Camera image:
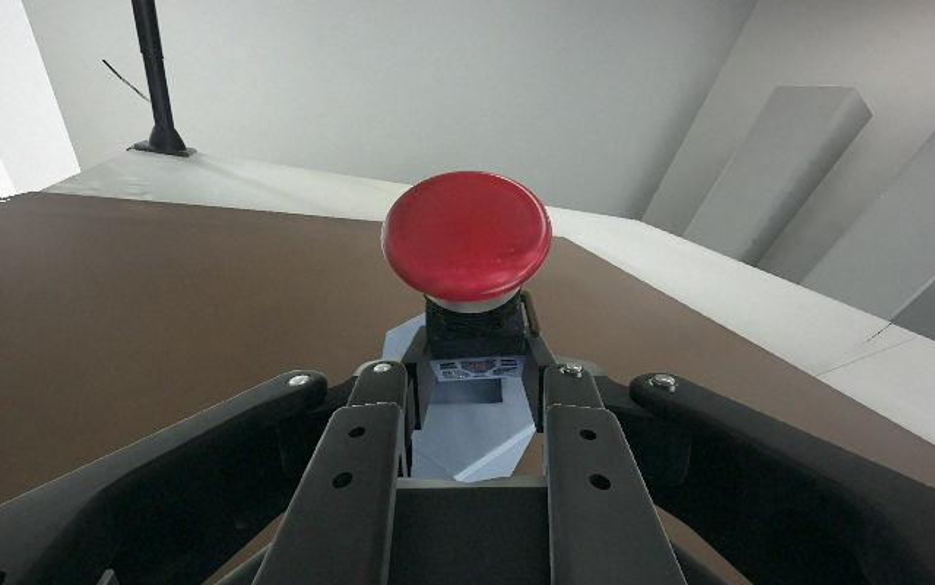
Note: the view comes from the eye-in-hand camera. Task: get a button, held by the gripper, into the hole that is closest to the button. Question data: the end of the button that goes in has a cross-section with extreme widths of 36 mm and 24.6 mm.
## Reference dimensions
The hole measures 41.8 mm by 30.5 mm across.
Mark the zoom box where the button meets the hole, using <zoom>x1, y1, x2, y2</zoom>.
<zoom>340, 140, 670, 470</zoom>
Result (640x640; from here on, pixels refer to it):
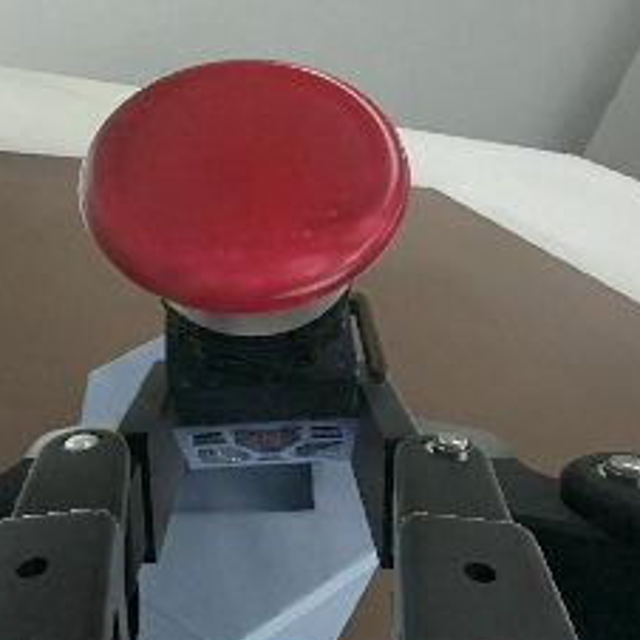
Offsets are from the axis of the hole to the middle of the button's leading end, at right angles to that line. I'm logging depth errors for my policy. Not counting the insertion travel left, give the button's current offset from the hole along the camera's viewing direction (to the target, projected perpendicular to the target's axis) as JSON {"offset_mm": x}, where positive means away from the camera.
{"offset_mm": 1.4}
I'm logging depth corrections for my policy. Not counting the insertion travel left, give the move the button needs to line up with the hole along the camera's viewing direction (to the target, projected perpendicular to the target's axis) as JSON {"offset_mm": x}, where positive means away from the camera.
{"offset_mm": -1.4}
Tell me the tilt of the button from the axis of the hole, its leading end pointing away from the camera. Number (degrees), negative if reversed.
1
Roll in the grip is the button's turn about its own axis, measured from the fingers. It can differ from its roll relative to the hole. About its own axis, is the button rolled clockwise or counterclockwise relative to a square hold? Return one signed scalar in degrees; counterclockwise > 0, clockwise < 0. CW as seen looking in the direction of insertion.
2
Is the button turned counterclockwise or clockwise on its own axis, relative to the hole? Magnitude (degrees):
2° counterclockwise
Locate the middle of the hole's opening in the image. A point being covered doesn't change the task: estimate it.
(224, 446)
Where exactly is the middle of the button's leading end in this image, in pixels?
(267, 417)
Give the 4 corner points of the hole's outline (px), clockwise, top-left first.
(144, 390), (309, 385), (317, 511), (129, 514)
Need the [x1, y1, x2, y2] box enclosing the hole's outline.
[129, 385, 317, 514]
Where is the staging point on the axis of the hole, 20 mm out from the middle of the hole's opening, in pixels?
(213, 411)
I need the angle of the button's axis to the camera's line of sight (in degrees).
23
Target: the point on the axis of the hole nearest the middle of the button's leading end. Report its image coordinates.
(220, 432)
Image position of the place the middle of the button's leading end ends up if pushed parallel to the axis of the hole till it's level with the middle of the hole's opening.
(268, 431)
